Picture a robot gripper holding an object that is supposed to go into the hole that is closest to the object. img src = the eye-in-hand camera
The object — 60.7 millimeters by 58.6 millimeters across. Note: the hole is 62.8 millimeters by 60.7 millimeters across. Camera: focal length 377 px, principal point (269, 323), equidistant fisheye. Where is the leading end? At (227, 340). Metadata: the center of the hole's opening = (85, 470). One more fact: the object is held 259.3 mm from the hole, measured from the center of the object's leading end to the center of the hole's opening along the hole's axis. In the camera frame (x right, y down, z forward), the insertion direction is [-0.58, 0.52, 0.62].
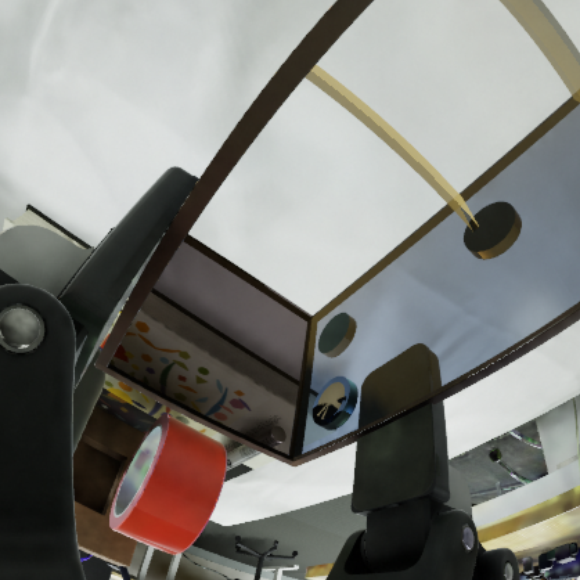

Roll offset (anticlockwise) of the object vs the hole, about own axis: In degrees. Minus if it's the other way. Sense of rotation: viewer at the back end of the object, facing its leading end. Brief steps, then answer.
Across its leading end, its midline runs from (140, 287) to (305, 385)
Matched to the hole, that would run from (140, 286) to (305, 387)
So it's rolled about 1° anticlockwise
=> +1
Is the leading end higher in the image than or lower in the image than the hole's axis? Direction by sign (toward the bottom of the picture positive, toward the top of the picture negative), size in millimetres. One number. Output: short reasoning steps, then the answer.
Leading end at (227, 340), hole at (85, 470)
Gap along the axis ≈ 259.3 mm
Pushed straight in, it lands at (78, 487)
Its miss has a component of 18.8 px toward the bottom of the picture
Scale that way ≈ 1.08 px/mm
Offset = 18.8 / 1.08 = 17.4 mm
=> +17.4
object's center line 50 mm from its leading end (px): (343, 230)
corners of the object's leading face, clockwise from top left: (175, 233), (313, 323), (294, 467), (93, 366)
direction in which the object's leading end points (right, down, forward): [-0.57, 0.51, 0.64]
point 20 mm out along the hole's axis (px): (89, 465)
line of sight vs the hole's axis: 16 degrees
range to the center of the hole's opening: 35.2 cm
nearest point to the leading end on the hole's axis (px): (238, 301)
